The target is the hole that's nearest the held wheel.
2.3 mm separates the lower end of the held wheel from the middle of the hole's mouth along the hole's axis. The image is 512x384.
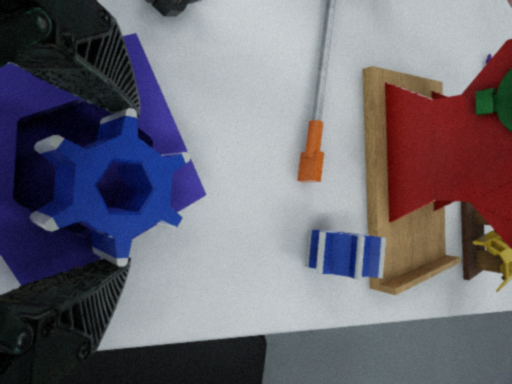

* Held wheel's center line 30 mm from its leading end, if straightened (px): (119, 186)
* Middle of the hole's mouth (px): (90, 166)
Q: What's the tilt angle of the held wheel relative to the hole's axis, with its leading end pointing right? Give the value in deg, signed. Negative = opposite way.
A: -1
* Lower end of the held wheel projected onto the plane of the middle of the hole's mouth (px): (100, 185)
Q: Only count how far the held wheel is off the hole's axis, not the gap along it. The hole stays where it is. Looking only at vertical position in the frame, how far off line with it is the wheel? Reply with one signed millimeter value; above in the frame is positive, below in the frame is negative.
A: -10 mm
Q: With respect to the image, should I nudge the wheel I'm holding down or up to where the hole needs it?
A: up
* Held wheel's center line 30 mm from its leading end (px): (121, 186)
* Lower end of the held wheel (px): (101, 185)
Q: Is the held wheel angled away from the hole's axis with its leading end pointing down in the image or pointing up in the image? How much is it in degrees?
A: Up, 1°
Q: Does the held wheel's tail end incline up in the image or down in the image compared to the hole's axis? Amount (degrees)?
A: Down, 1°
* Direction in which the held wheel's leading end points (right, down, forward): [-0.65, -0.03, 0.76]
